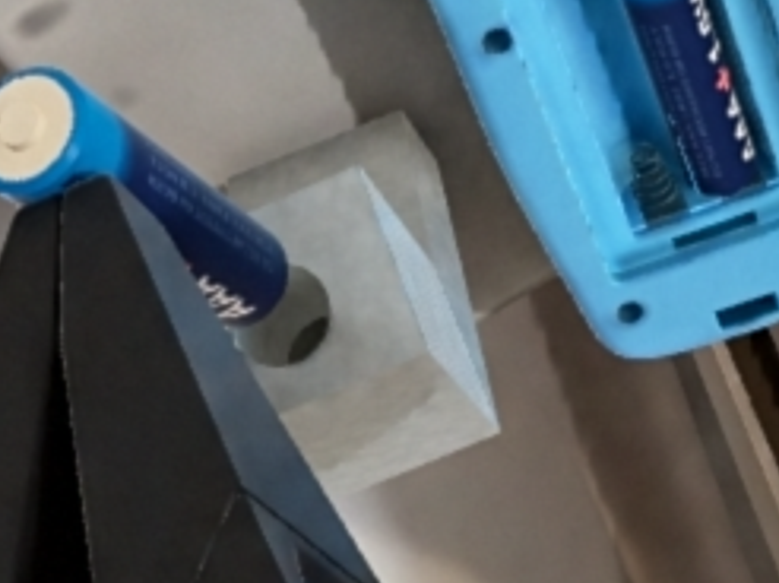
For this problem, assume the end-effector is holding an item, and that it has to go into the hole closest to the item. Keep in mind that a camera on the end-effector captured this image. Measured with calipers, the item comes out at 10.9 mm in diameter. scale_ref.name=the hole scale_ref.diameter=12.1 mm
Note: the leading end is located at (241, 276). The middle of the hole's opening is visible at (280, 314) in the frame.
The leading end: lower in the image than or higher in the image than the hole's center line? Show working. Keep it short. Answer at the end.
Leading end at (241, 276), hole at (280, 314)
Gap along the axis ≈ 23.1 mm
Pushed straight in, it lands at (304, 333)
Its miss has a component of 21.0 px toward the bottom of the picture
Scale that way ≈ 8.6 px/mm
Offset = 21.0 / 8.6 = 2.4 mm
Answer: Lower

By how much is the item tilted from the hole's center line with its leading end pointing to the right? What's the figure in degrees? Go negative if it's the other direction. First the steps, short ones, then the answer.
Leading end at (241, 276)
30 mm back along its center line: (111, 187)
If it were straight, that would be at (134, 180)
The difference has a component of 23.9 px to the left
At about 10.66 px/mm, that's 23.9 / 10.66 = 2.2 mm
Its back end leans asin(2.2 / 30) = 4° that way, so its leading end points to the right
Answer: 4

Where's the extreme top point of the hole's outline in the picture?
(280, 264)

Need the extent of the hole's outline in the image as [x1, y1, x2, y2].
[231, 264, 331, 367]

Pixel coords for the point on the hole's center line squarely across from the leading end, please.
(216, 256)
